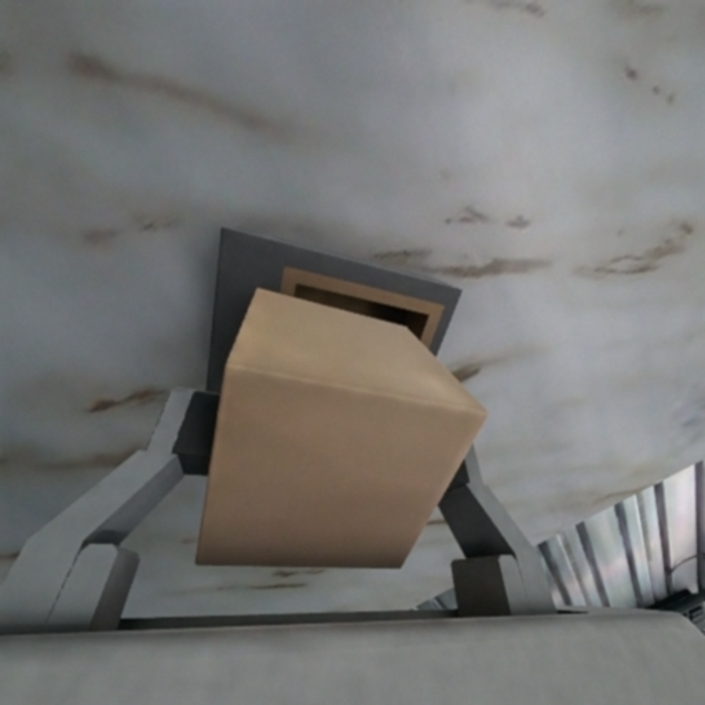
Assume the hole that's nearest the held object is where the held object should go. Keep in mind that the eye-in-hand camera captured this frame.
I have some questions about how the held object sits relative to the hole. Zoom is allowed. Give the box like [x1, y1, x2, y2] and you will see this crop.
[70, 230, 490, 650]
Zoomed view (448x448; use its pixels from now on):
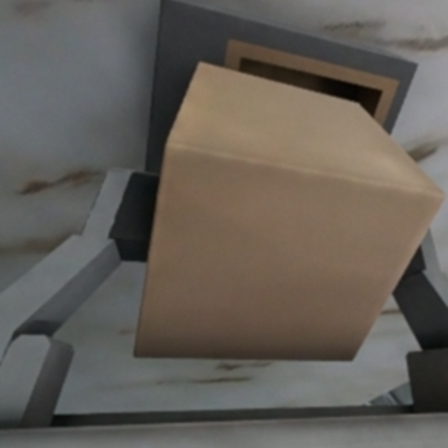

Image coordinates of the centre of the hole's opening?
(297, 140)

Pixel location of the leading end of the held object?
(264, 154)

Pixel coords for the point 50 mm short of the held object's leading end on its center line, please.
(274, 249)

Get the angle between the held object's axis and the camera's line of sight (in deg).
29°

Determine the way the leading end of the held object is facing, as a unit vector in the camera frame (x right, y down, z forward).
[-0.16, -0.42, 0.89]

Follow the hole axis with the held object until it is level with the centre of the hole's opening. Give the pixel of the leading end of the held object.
(262, 137)

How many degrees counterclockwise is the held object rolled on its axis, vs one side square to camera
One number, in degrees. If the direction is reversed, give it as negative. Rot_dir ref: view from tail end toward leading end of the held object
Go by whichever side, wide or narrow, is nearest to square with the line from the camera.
-20

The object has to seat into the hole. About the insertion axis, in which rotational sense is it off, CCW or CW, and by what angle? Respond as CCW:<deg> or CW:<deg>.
CW:2

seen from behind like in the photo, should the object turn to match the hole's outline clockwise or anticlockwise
anticlockwise

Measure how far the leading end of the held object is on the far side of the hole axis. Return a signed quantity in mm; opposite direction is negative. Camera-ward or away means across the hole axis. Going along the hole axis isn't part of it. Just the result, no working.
-5
